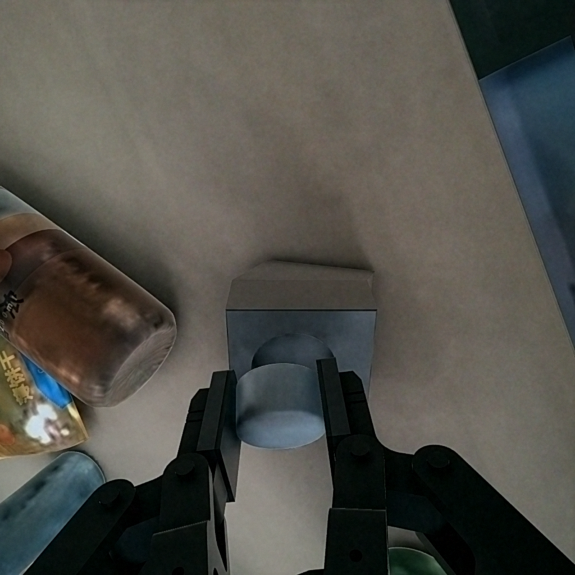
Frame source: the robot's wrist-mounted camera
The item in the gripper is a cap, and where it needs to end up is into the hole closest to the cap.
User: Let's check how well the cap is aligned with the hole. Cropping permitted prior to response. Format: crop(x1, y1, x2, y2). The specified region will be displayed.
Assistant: crop(180, 270, 390, 480)
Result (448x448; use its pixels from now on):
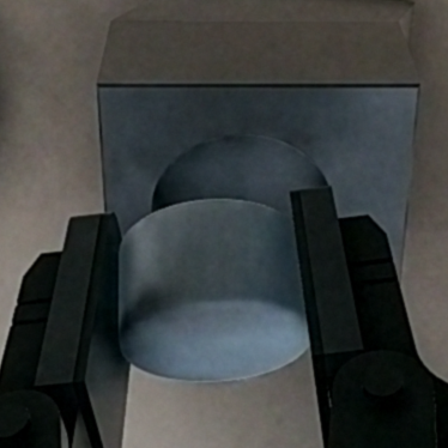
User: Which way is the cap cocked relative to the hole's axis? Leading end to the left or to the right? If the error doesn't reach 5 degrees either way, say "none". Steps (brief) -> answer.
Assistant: Leading end at (211, 244)
10 mm back along its center line: (214, 302)
If it were straight, that would be at (210, 285)
The difference has a component of 4.1 px to the right
At about 6.51 px/mm, that's 4.1 / 6.51 = 0.6 mm
Its tail end leans asin(0.6 / 10) = 3° that way, so its leading end points to the left
=> none
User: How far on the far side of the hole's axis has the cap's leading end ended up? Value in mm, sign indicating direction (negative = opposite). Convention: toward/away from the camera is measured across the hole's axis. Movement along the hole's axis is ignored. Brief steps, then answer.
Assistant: Leading end at (211, 244), hole at (242, 211)
Gap along the axis ≈ 21.8 mm
Pushed straight in, it lands at (212, 168)
Its miss has a component of 43.2 px nearer to the camera
Scale that way ≈ 4.53 px/mm
Offset = 43.2 / 4.53 = 9.5 mm
=> -9.5
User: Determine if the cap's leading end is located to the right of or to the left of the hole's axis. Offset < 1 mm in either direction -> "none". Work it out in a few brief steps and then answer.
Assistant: Leading end at (211, 244), hole at (242, 211)
Gap along the axis ≈ 21.8 mm
Pushed straight in, it lands at (212, 168)
Its miss has a component of 29.3 px to the left
Scale that way ≈ 5.48 px/mm
Offset = 29.3 / 5.48 = 5.3 mm
=> Left
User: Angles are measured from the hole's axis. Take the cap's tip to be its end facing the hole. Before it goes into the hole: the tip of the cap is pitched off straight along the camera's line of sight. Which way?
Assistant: Toward the lens
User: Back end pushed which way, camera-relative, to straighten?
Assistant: Toward the camera.
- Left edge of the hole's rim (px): (151, 211)
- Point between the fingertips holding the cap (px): (209, 271)
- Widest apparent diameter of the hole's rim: 181 px
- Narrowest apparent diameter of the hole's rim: 147 px
